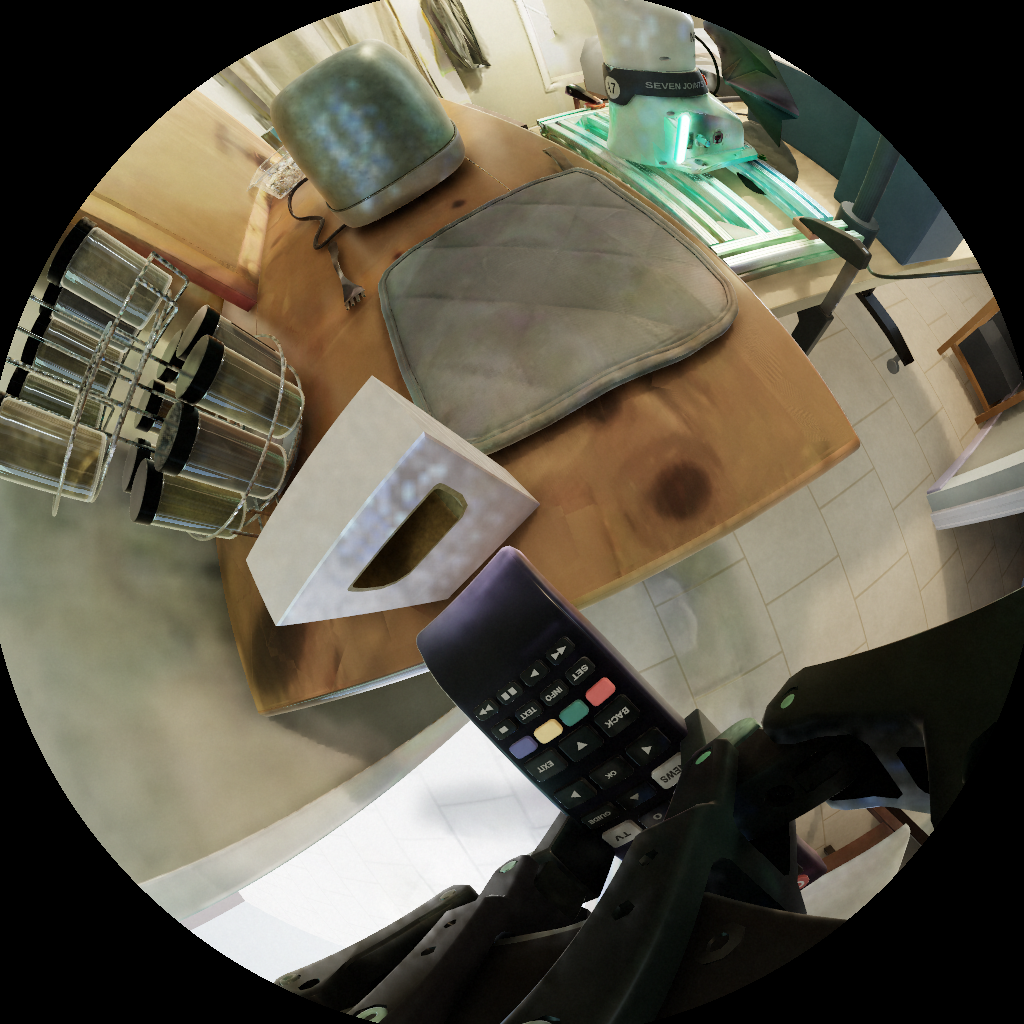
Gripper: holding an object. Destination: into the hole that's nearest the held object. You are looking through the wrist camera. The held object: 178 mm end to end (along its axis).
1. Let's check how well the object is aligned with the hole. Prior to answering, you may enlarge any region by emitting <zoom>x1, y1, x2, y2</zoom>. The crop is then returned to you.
<zoom>270, 320, 820, 870</zoom>
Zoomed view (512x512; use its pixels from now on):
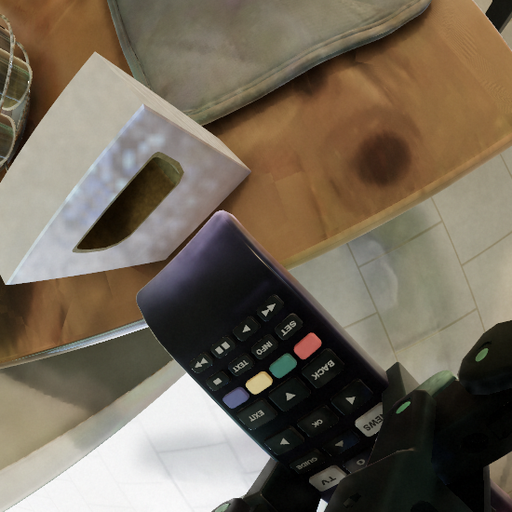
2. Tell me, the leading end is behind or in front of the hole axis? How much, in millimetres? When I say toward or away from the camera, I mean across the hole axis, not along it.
in front, 2 mm
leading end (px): [181, 252]
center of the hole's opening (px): [133, 208]
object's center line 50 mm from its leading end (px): [283, 365]
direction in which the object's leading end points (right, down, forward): [-0.66, -0.69, 0.30]
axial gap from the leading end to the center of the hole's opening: 24 mm
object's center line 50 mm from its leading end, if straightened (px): [283, 365]
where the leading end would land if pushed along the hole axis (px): [139, 200]
